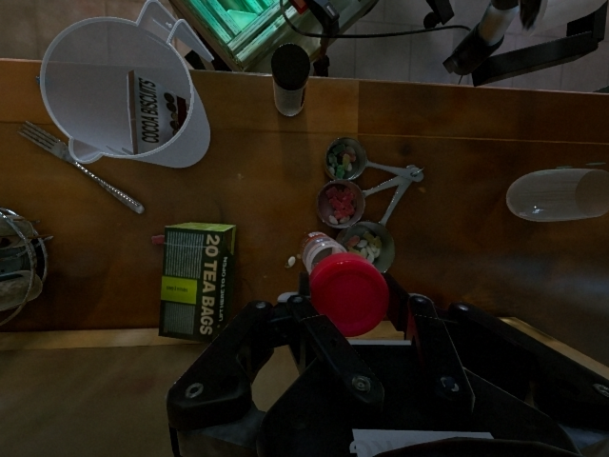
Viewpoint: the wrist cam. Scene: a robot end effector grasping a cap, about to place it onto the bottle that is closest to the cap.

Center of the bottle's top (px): (328, 263)
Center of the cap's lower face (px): (343, 288)
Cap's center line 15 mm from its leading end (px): (347, 297)
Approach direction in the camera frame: [-0.09, -0.08, 0.99]
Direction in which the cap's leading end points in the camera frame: [0.00, -0.14, 0.99]
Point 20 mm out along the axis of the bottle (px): (332, 268)
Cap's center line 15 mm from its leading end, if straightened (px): (349, 296)
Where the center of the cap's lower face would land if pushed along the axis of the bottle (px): (322, 258)
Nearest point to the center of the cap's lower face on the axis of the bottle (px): (354, 295)
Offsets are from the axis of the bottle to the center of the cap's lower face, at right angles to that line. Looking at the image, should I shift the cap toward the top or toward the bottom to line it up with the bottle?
Shift it toward the bottom of the image.
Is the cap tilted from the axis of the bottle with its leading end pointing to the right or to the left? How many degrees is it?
4.9° right
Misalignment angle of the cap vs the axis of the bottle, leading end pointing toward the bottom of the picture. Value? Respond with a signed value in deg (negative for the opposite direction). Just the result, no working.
-3.3
